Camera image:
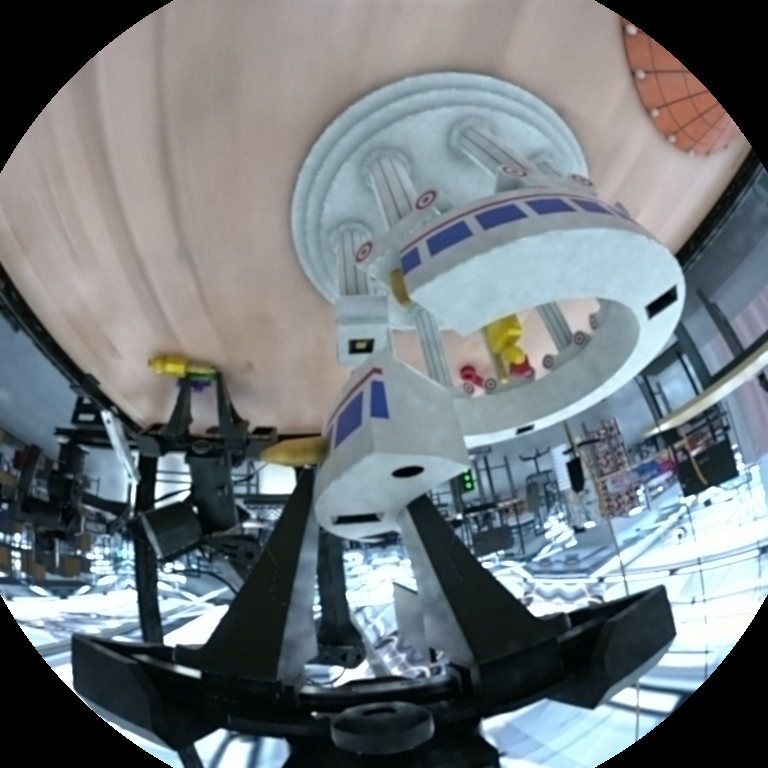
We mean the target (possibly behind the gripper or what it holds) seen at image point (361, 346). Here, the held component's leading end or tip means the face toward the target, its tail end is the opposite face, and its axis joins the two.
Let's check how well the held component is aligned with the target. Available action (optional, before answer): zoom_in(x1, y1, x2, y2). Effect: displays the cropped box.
zoom_in(250, 310, 570, 630)
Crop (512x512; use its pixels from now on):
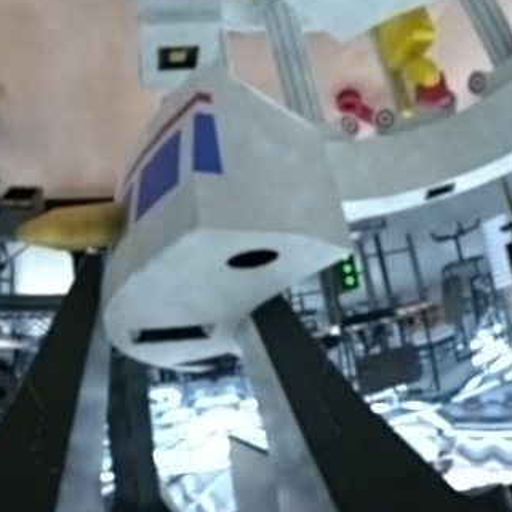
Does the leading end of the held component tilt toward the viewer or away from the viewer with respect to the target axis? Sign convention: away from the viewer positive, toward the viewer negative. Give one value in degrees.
9.3
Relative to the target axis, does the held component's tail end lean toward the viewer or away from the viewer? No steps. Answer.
Toward
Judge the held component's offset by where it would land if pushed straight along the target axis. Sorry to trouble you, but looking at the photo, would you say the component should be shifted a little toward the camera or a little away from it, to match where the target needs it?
toward
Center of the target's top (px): (178, 58)
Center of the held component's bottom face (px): (195, 223)
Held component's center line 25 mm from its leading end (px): (207, 321)
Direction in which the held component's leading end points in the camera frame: [-0.12, -0.78, 0.62]
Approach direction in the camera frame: [-0.13, -0.87, 0.48]
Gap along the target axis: 48.6 mm
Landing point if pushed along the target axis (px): (177, 62)
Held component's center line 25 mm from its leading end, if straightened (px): (208, 323)
